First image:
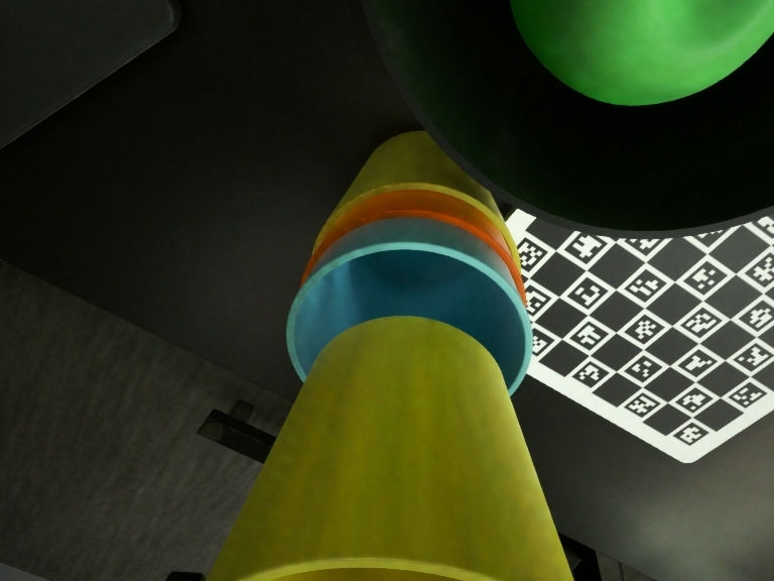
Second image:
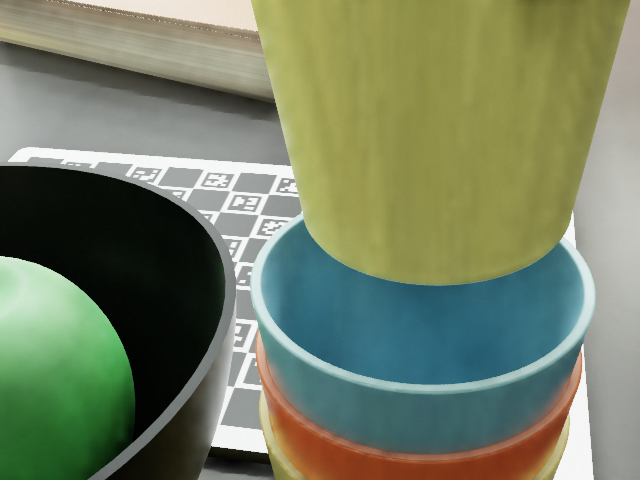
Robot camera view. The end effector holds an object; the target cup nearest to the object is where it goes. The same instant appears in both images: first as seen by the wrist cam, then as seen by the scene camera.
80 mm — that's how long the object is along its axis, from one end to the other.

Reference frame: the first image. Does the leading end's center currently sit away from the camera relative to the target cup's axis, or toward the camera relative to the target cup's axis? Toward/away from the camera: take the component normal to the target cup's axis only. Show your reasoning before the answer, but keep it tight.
The first image: leading end at (406, 392), target cup at (407, 349)
The second image: leading end at (434, 210), target cup at (419, 273)
Let g be the gap along the axis, d the offset away from the first image's camera, and s the offset to the right in the first image
s ≈ 0.5 mm
In the first image it looks 12.8 mm out along the axis: 0.64 g + 0.76 d = 12.8
In the second image it looks 2.6 mm across the axis (right is positive): 0.89 d - 0.45 s = 2.6
Solving: g = 16.2 mm, d = 3.2 mm
Final answer: Away
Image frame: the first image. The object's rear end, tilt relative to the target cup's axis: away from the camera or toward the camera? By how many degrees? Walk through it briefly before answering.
If it were straight, the object would be seen about 44° from end-on
It's seen about 42° from end-on
Its rear end leans 44 - 42 = 2° toward the camera, so its leading end points away from the camera
Final answer: Toward, 2 deg
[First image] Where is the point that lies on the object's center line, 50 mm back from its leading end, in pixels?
(396, 541)
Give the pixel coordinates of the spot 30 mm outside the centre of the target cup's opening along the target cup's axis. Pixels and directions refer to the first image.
(402, 419)
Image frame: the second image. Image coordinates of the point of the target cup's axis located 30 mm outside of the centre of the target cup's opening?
(425, 158)
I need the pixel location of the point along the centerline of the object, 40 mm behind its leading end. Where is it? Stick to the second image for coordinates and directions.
(436, 38)
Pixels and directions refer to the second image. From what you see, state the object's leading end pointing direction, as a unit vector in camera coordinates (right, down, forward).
[0.06, 0.82, 0.57]
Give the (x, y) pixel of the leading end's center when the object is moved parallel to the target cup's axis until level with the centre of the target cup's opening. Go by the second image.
(431, 269)
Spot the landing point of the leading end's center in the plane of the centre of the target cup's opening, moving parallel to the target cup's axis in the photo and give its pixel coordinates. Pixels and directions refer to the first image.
(408, 357)
